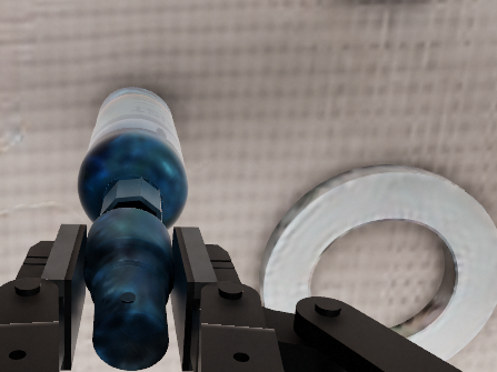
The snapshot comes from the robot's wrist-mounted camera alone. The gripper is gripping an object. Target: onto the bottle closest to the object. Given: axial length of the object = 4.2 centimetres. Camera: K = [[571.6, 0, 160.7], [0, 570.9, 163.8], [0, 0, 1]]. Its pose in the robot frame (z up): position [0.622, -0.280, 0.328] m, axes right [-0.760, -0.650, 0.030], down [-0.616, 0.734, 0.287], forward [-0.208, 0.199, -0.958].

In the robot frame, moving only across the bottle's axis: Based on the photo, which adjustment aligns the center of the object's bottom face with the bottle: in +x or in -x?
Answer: +x
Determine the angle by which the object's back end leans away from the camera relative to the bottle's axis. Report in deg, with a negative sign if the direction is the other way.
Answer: 8
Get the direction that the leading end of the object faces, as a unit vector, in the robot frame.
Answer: [0.09, -0.10, -0.99]
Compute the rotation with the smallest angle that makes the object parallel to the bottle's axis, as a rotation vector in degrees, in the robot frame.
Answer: [6, 5, 0]
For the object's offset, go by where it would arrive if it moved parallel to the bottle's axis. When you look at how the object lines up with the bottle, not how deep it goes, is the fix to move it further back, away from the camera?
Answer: No
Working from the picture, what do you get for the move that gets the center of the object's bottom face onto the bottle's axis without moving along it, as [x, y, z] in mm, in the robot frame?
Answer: [2.4, -3.9, 0.0]
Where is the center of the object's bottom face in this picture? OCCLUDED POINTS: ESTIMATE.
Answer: (129, 242)
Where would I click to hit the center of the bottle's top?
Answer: (131, 226)
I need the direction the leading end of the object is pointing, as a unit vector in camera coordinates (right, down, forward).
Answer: [-0.03, -0.41, 0.91]
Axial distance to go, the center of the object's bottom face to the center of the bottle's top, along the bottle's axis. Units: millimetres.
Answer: 2 mm
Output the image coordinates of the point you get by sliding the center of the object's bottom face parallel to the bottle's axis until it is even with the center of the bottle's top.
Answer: (129, 240)
